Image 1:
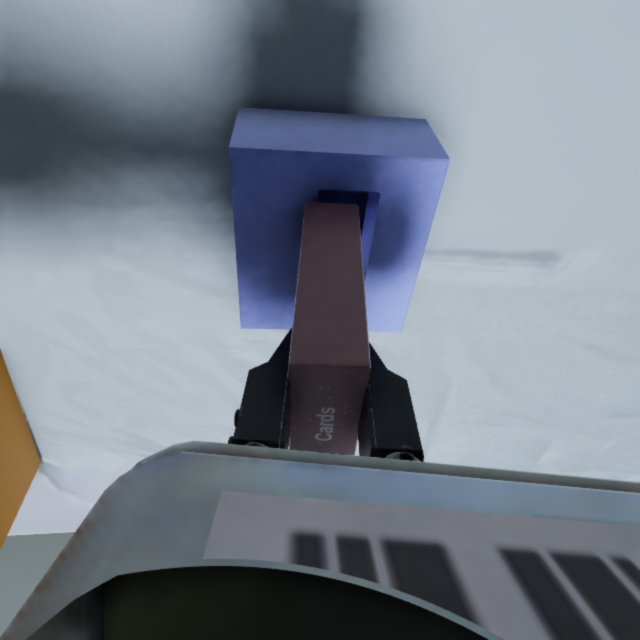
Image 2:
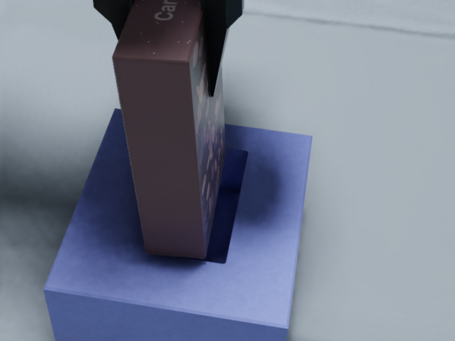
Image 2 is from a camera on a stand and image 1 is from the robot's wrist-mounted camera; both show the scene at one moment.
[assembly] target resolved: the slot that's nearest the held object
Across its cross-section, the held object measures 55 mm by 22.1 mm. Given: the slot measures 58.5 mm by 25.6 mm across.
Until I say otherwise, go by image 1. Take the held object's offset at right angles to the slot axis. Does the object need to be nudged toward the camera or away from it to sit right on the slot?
Toward it

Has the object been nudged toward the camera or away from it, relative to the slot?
Away from it

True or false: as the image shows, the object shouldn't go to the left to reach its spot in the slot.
True

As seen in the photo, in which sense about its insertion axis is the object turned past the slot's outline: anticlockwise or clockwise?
anticlockwise

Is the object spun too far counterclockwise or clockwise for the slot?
Counterclockwise

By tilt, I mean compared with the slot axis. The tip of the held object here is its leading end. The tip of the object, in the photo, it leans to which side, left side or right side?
right
